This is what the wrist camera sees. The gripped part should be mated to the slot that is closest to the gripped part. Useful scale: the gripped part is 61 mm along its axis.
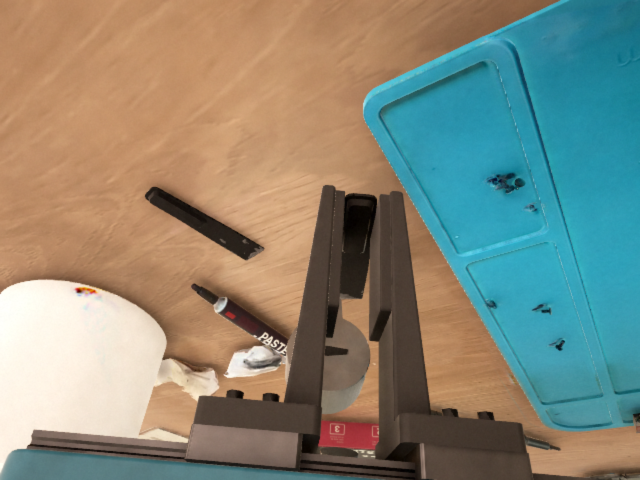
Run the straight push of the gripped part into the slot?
No. Swing the gripped part's tail end 3° away from the camera, pivoting on its leading end. Shift the gripped part 2 mm left and 10 mm towards the camera. Then push it straight in.
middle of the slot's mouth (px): (328, 350)
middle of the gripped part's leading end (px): (343, 299)
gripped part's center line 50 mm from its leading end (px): (358, 219)
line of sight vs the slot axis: 29°
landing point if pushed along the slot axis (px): (337, 332)
